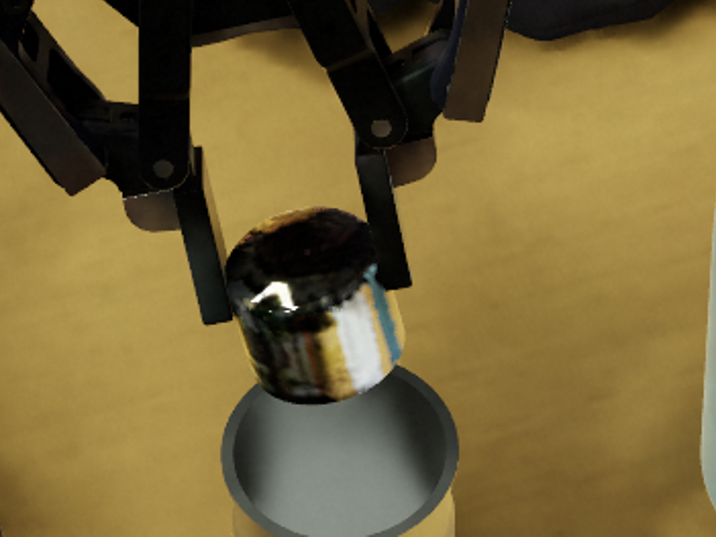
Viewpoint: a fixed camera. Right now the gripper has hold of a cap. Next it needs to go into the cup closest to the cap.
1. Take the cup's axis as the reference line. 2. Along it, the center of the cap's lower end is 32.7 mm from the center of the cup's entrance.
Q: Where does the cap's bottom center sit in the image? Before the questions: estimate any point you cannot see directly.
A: (328, 350)

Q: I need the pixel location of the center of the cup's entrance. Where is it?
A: (339, 452)

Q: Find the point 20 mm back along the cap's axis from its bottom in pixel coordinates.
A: (309, 289)

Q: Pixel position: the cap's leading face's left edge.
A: (251, 366)

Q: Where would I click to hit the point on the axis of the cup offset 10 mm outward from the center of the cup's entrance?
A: (338, 428)

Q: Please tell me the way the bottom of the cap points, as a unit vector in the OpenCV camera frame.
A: [0.22, 0.77, 0.60]

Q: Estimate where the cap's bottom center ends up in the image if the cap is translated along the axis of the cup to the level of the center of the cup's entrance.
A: (333, 431)

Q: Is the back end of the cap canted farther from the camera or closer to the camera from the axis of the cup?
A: farther

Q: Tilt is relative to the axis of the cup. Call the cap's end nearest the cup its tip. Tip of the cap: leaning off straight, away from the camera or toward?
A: Toward

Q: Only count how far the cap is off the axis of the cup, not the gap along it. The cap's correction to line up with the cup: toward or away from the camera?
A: Toward

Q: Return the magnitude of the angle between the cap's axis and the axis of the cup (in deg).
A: 16
